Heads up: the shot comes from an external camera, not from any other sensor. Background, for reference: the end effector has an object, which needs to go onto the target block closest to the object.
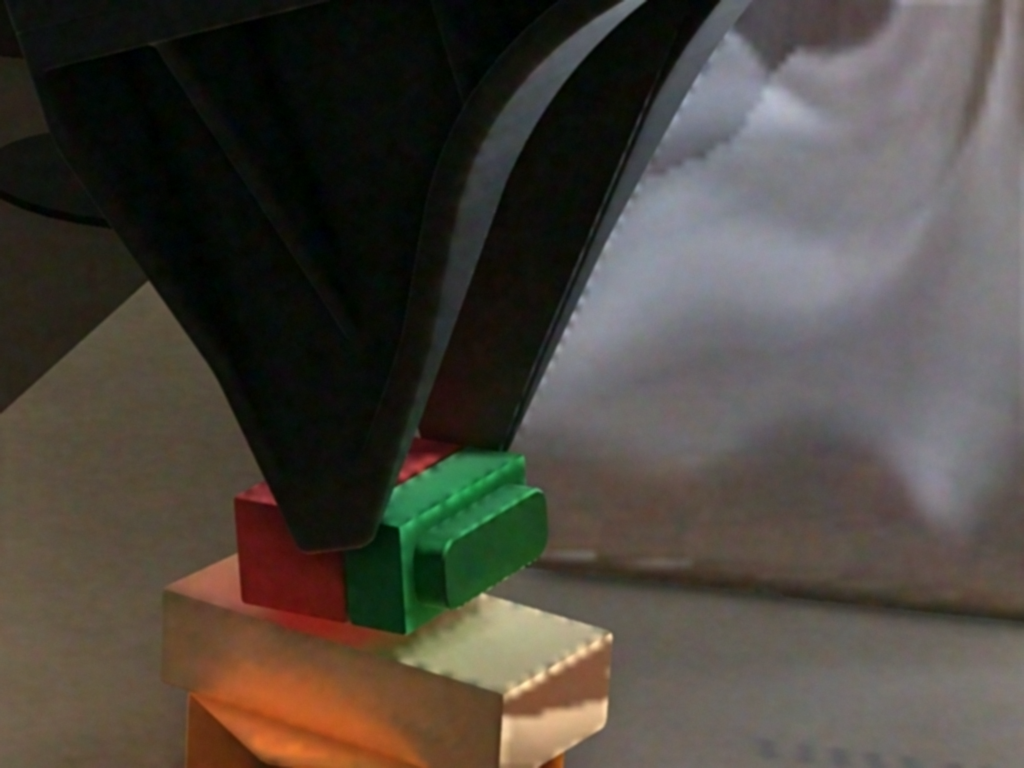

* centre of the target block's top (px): (386, 607)
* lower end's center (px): (387, 582)
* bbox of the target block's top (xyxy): [157, 529, 617, 693]
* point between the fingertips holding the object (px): (413, 500)
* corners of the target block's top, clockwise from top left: (157, 585), (279, 529), (617, 629), (504, 693)
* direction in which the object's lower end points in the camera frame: [0.05, 0.95, 0.32]
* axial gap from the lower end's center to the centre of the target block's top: 4.2 mm
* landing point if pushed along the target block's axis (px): (385, 610)
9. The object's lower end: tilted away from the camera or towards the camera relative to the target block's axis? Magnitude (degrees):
0 degrees
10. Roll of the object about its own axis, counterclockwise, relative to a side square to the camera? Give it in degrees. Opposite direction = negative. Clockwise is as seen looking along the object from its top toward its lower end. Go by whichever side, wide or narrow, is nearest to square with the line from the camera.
-36
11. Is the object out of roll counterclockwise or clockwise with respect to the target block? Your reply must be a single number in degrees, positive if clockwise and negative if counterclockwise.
0
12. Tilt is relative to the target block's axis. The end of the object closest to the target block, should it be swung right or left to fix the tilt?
It should be swung left.
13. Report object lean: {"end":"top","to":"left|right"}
{"end":"top","to":"left"}
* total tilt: 6 degrees
